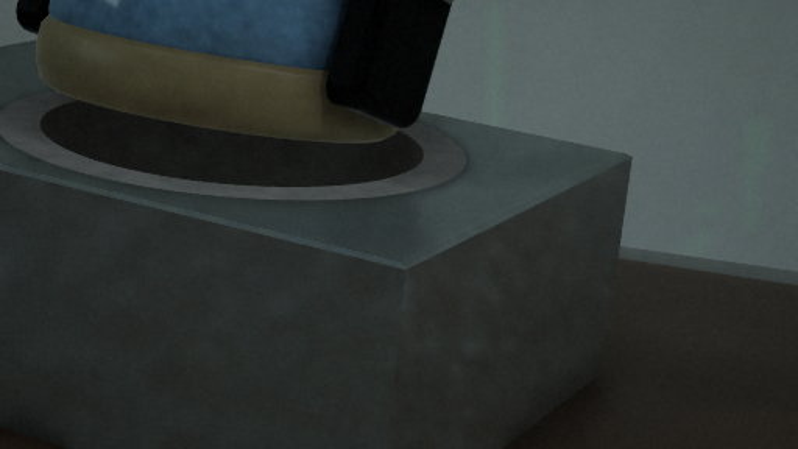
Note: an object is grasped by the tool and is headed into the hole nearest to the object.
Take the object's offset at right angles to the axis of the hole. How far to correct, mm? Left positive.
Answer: -3.0 mm
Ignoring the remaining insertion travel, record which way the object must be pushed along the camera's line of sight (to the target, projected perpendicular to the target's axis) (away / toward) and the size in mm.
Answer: Toward, 2.3 mm
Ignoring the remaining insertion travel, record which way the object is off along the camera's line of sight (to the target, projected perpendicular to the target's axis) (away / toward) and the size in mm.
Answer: Away, 2.3 mm
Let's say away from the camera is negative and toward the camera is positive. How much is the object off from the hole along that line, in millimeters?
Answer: -2.3 mm
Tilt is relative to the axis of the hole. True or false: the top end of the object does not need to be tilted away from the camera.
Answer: True
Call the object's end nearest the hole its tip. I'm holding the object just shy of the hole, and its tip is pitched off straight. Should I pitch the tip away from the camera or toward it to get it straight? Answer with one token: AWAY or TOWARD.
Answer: AWAY
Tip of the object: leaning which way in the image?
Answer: Left
